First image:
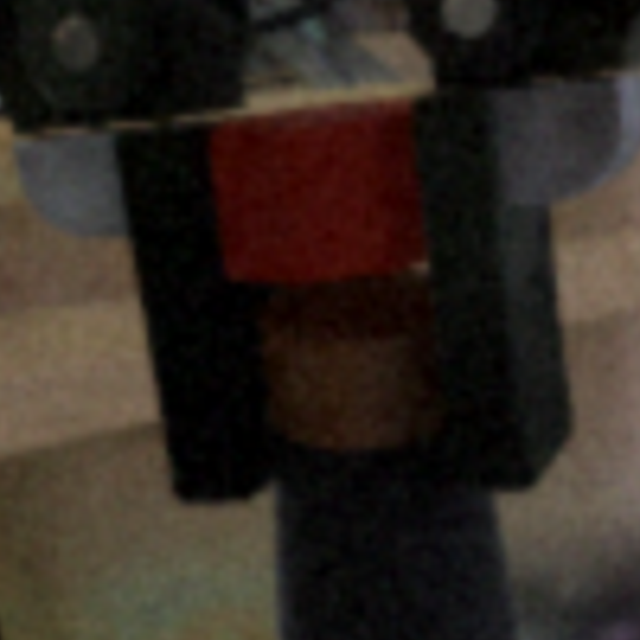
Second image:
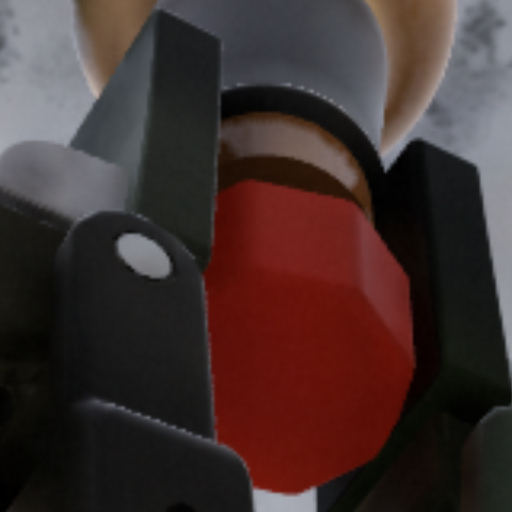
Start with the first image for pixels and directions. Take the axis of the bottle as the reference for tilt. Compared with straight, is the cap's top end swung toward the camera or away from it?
The top end is swung away from the camera.

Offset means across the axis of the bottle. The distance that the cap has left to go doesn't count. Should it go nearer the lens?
Yes

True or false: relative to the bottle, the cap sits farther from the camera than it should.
True

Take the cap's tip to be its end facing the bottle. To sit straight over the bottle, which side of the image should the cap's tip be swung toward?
Left
